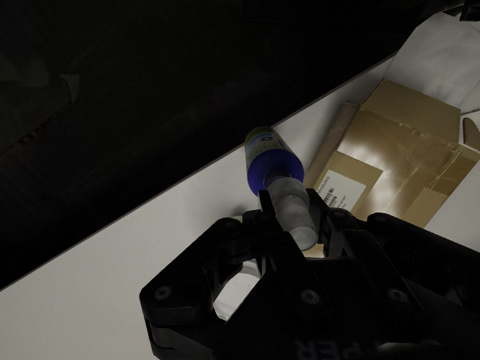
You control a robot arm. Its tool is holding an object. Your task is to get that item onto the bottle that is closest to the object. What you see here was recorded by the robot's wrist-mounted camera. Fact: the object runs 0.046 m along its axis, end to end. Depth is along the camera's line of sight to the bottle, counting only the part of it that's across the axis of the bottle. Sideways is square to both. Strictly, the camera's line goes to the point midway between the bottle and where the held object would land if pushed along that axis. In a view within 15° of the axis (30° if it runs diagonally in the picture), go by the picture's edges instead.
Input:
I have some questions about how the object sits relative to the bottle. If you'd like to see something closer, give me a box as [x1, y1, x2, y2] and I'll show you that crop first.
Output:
[250, 140, 360, 250]
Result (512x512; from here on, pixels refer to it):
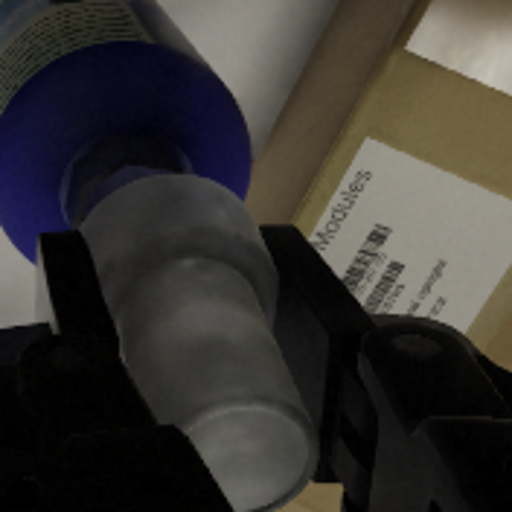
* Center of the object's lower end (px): [164, 255]
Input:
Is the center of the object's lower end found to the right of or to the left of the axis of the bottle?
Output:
Right
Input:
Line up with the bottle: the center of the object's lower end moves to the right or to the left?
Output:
Left
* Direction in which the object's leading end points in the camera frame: [-0.02, -0.48, 0.88]
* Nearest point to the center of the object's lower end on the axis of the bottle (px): [161, 273]
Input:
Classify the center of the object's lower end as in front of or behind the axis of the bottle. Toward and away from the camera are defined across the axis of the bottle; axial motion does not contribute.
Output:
In front
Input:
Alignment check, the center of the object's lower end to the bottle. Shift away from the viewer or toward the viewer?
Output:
Away
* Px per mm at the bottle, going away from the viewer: 5.3
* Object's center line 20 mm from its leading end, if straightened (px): [192, 318]
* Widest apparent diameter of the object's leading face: 190 px
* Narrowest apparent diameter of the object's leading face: 157 px
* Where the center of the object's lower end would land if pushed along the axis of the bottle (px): [141, 202]
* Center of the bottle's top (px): [139, 219]
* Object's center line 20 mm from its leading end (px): [192, 333]
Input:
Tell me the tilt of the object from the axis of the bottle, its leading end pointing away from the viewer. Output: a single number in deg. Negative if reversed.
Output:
-6.4
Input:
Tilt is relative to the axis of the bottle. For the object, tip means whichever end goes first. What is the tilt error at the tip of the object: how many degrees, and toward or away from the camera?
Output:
6.4° toward the camera
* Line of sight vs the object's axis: 34.2°
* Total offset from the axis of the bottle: 3.1 mm
